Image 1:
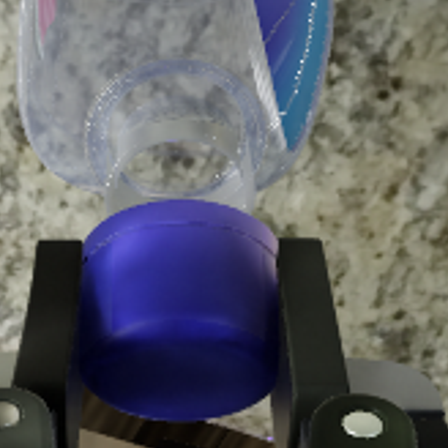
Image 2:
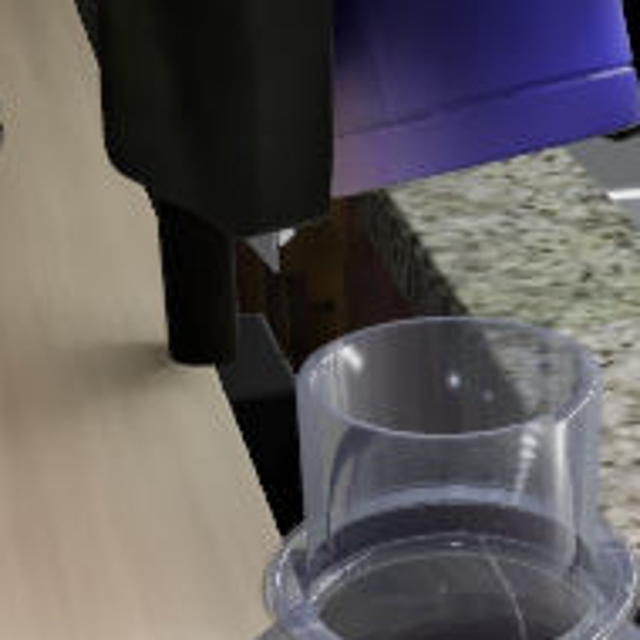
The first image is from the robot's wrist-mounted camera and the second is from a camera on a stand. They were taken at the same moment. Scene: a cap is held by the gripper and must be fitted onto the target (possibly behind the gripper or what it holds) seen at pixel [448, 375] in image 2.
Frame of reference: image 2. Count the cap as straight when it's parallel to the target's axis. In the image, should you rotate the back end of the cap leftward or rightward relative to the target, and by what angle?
Rightward, 12°
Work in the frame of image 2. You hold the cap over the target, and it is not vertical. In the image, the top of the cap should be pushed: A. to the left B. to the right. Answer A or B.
B
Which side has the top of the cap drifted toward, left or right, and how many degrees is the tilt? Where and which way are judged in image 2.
Left, 12°
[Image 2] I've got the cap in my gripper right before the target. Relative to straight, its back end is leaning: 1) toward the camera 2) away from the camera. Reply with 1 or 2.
2
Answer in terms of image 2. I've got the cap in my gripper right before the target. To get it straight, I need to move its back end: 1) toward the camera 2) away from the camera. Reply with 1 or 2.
1
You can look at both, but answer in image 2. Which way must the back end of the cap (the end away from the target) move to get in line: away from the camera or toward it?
Toward it
